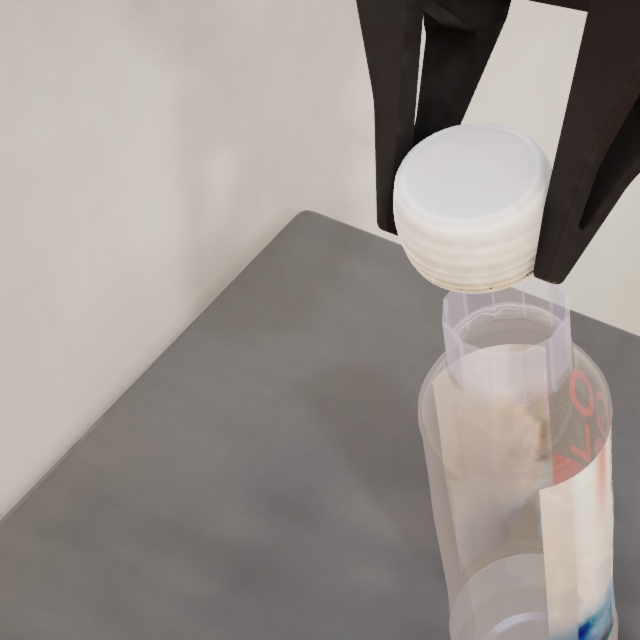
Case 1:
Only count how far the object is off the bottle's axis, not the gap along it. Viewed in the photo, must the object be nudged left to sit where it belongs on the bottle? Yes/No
No
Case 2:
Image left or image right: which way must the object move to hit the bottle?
Image right
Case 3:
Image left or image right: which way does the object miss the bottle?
Image left
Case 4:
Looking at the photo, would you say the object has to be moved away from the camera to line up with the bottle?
Yes
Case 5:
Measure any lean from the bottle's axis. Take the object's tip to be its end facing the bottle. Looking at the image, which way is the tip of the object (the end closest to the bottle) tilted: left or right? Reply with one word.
right
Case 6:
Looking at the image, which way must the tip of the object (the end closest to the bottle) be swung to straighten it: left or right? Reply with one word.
left
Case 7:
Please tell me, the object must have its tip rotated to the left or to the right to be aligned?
To the left.
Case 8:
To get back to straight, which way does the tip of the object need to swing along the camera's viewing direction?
Toward the camera
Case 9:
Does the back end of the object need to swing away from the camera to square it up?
Yes
